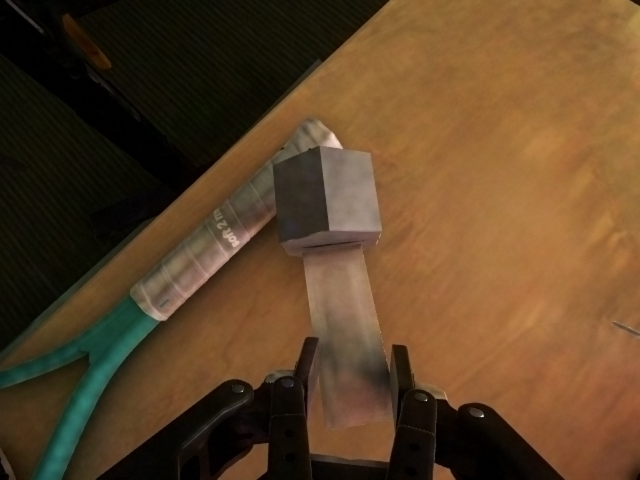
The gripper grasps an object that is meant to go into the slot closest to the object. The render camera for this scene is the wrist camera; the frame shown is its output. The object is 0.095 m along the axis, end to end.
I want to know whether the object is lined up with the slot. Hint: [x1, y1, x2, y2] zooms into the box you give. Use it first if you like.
[190, 180, 440, 430]
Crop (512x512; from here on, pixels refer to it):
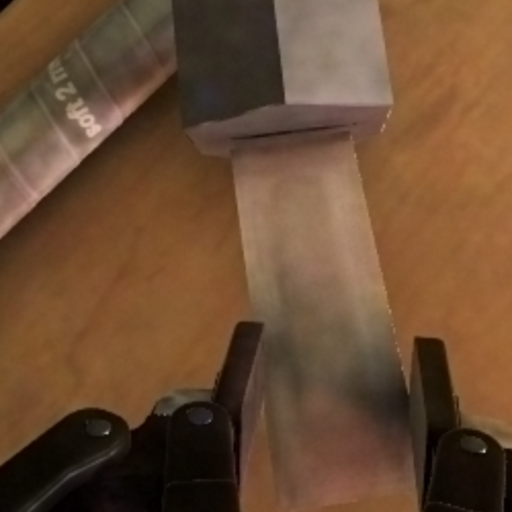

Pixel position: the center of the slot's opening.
(289, 132)

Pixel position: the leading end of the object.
(290, 140)

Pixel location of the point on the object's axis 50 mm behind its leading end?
(319, 308)

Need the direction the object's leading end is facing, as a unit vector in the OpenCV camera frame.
[-0.14, -0.87, 0.47]

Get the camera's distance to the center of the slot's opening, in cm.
21.9 cm

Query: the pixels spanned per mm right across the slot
3.4

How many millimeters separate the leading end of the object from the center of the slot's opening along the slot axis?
2 mm

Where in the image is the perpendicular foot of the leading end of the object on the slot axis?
(290, 140)

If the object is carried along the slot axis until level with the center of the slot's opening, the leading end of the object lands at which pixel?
(289, 132)

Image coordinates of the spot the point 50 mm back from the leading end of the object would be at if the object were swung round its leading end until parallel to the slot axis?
(310, 315)

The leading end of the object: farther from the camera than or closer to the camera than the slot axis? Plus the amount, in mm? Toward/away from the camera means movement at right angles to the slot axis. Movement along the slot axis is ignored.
Unclear from this view: somewhere between 6 mm closer and 6 mm farther. A closer look or another angle would help.

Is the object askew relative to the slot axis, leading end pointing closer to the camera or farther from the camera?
Farther

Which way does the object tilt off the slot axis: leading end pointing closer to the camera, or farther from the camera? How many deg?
Farther, 14.6 degrees
